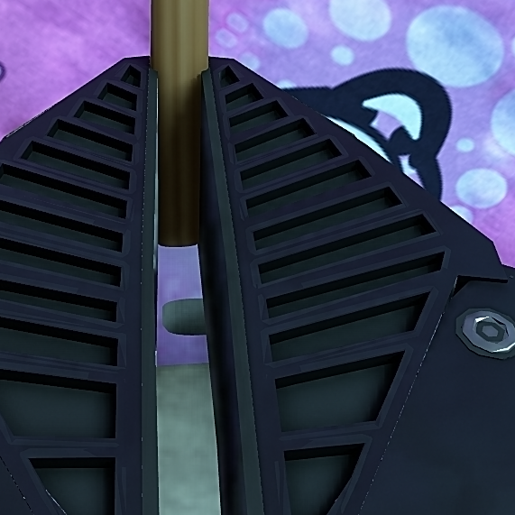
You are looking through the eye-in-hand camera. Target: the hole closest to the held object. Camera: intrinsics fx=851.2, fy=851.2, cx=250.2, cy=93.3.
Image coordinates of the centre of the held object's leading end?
[178, 241]

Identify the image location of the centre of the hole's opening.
[198, 316]

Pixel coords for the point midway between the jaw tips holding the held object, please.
[178, 149]

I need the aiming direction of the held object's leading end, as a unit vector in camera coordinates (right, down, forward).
[-0.04, 0.93, 0.36]

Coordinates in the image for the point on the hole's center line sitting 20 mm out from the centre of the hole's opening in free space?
[200, 196]

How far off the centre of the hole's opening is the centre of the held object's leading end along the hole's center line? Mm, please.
13 mm

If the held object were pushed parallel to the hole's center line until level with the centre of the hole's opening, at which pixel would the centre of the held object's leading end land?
[177, 314]

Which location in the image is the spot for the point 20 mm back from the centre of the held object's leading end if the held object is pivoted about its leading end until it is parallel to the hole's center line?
[178, 110]

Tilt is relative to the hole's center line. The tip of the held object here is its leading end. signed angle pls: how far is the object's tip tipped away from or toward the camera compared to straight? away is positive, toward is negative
-4°

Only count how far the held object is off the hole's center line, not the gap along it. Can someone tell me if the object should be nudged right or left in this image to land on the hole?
It should be nudged right.

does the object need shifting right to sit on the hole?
yes
